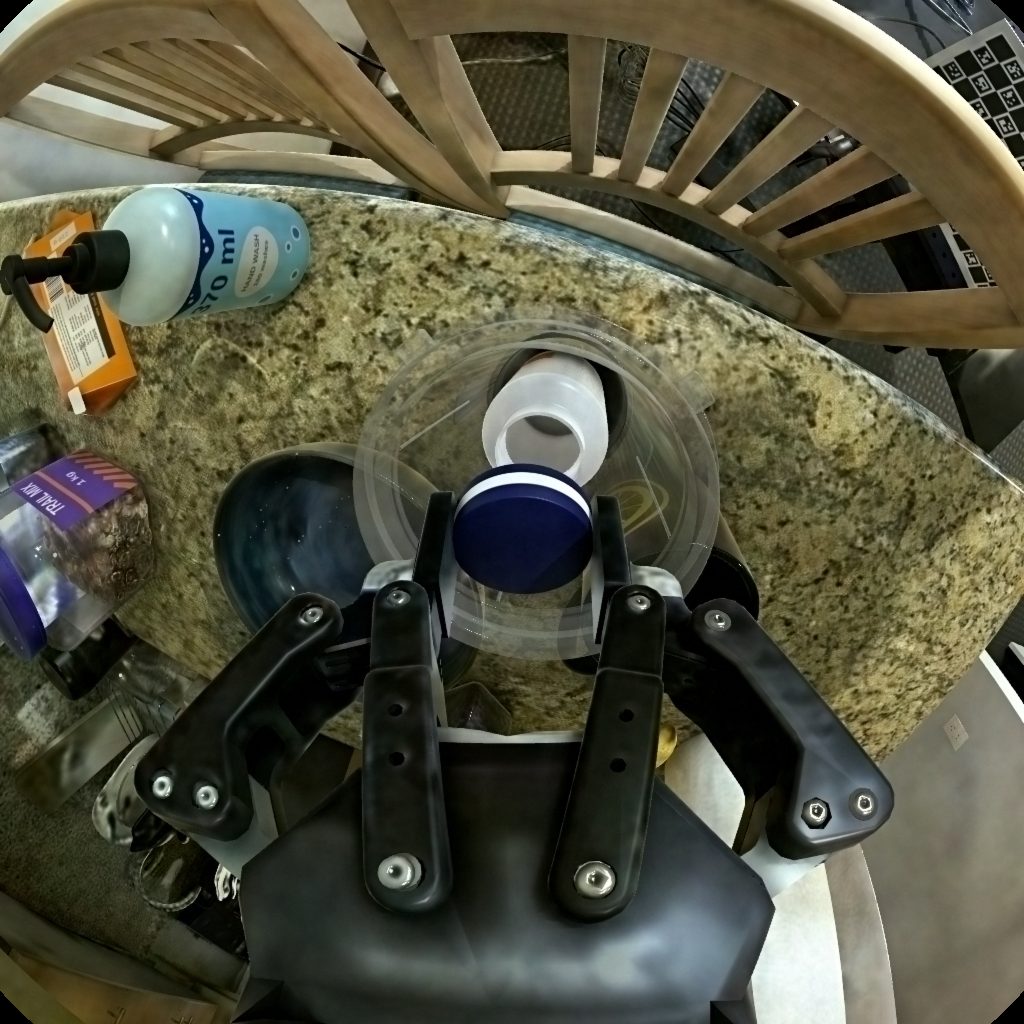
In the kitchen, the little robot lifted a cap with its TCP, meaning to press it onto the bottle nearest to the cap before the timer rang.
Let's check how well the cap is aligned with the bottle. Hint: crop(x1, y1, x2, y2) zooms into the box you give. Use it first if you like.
crop(380, 350, 620, 590)
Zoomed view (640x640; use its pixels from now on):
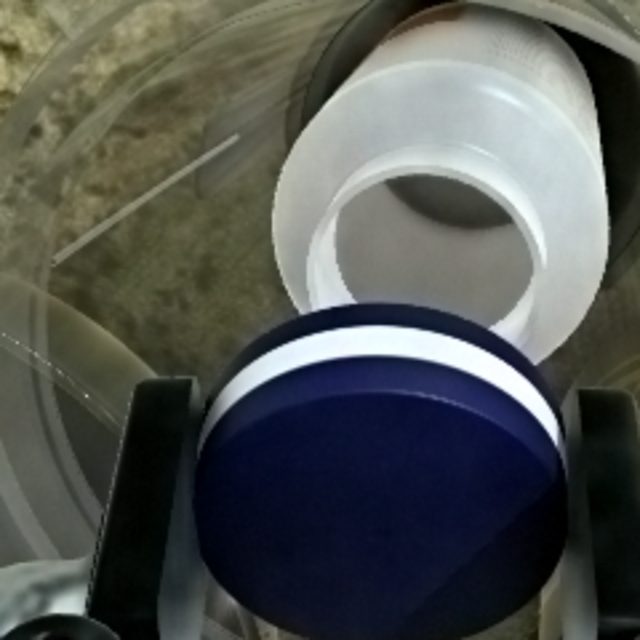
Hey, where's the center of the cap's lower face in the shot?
(382, 447)
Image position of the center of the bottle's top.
(424, 281)
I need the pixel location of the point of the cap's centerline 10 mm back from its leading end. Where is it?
(380, 512)
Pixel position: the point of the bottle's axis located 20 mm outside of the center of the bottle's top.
(406, 337)
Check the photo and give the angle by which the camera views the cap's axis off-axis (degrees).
43°
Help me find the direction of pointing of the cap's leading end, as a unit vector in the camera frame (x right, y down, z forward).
[0.05, -0.67, 0.74]
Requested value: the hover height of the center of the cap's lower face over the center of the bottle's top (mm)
34.4 mm
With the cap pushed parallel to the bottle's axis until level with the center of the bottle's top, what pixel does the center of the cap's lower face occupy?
(416, 332)
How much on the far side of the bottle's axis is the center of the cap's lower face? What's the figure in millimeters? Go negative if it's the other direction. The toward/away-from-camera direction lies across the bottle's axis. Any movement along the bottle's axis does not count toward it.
7.3
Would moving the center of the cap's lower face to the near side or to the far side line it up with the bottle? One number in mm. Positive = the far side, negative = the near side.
-7.3
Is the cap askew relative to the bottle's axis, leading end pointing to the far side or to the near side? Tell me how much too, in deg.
near side, 14°
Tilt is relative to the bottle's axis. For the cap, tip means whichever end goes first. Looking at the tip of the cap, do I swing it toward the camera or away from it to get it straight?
Away
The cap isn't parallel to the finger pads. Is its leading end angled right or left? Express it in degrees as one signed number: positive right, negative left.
1
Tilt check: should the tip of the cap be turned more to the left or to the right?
right
